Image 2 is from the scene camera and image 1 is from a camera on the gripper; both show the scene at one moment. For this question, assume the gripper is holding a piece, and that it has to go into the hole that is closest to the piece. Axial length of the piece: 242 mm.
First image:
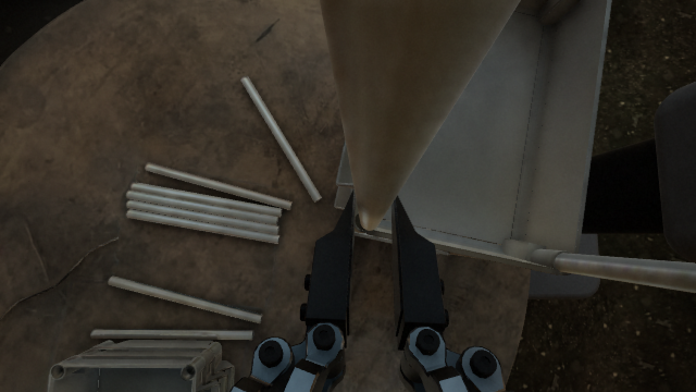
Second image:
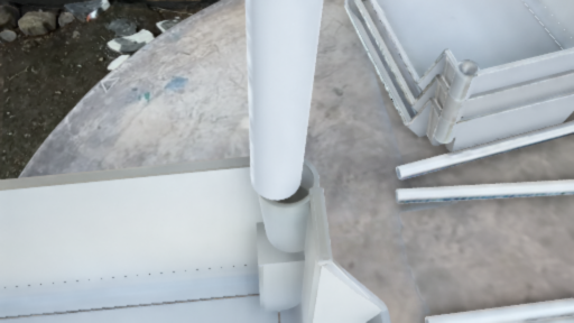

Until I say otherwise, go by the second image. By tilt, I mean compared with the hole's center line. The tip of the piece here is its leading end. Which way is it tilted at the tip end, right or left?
left
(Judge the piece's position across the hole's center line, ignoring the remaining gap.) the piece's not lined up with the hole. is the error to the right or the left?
to the left
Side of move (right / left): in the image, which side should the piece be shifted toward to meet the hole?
Right
